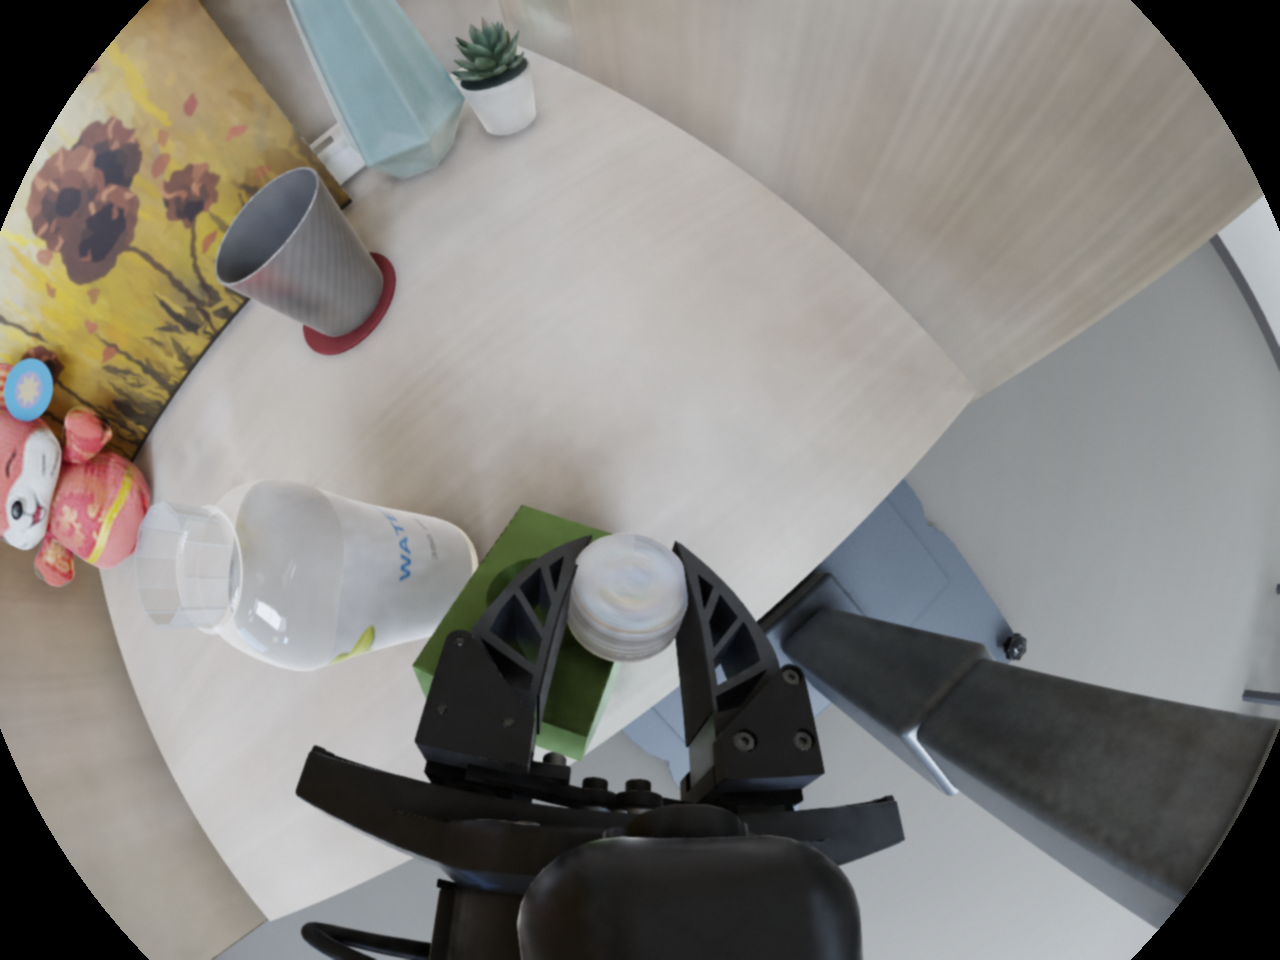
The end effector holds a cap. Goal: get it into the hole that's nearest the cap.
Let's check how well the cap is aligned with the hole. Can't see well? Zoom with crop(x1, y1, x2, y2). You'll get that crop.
crop(400, 400, 900, 900)
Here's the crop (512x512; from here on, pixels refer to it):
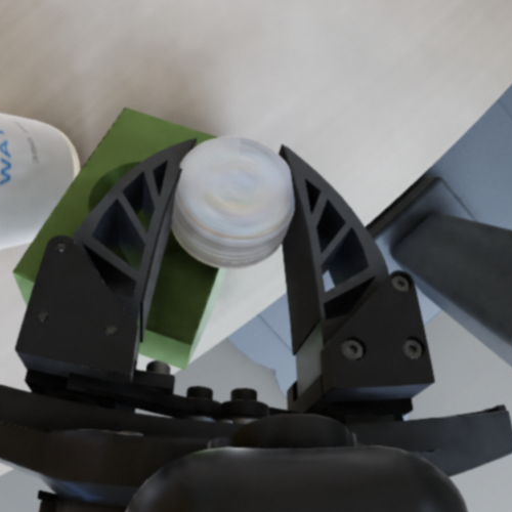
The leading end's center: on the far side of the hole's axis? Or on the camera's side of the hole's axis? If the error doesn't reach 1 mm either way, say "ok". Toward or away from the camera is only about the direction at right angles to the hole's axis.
Camera's side
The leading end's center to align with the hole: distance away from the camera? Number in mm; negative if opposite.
7
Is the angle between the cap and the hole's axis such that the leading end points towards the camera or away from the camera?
Away
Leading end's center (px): [228, 214]
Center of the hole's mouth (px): [148, 205]
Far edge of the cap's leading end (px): [233, 165]
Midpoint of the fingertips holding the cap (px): [235, 154]
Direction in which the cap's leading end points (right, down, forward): [-0.16, 0.67, 0.72]
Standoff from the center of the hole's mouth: 11 mm
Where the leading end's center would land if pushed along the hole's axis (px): [224, 232]
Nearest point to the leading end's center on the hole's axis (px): [149, 187]
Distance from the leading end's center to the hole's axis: 29 mm
